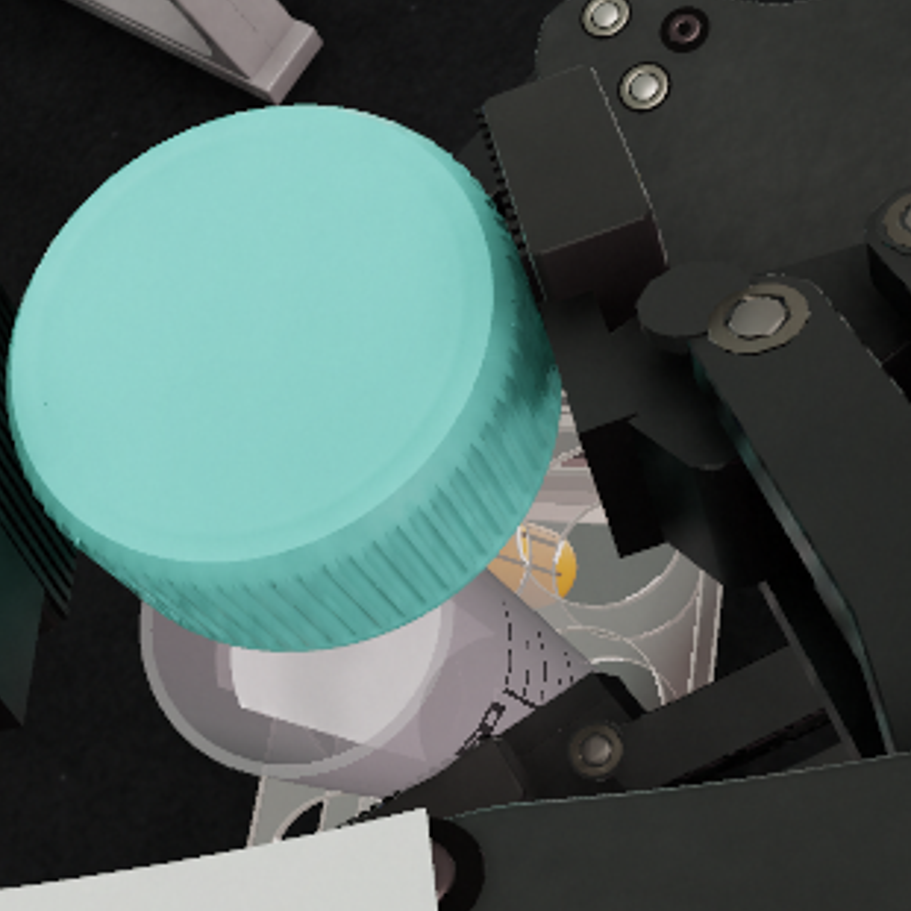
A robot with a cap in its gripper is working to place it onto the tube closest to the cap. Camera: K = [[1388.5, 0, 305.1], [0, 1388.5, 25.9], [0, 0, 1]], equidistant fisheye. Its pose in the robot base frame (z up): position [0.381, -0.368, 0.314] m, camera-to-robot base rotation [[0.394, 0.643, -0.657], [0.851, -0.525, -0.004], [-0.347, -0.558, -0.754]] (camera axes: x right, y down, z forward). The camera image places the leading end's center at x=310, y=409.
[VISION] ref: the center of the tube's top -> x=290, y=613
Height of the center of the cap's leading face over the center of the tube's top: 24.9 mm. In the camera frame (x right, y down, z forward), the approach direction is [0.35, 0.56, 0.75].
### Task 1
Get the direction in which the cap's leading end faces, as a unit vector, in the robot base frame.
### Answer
[0.05, -0.06, -1.00]
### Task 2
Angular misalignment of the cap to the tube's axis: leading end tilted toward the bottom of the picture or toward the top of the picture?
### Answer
Down
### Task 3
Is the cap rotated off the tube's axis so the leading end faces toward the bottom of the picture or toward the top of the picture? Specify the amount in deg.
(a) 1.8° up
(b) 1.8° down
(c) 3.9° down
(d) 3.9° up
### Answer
c
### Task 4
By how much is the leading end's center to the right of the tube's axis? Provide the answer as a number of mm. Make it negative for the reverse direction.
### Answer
11
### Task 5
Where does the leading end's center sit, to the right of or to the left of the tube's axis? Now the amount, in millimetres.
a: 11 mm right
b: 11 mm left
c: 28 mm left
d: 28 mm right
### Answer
a
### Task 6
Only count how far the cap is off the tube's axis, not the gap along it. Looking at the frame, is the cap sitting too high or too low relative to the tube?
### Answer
Too high
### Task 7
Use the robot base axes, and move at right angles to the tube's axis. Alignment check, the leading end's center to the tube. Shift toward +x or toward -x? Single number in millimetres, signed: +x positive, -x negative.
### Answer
3
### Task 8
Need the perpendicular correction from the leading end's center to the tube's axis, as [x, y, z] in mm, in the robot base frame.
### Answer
[2.9, -13.4, 0.0]
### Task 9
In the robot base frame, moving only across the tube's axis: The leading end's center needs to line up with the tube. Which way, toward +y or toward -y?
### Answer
-y
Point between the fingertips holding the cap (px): x=261, y=244
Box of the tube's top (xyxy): [138, 457, 451, 778]
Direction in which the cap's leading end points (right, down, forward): [0.31, 0.62, 0.72]
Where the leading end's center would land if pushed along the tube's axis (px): x=414, y=506
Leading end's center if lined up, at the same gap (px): x=159, y=540
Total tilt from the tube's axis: 4.4°
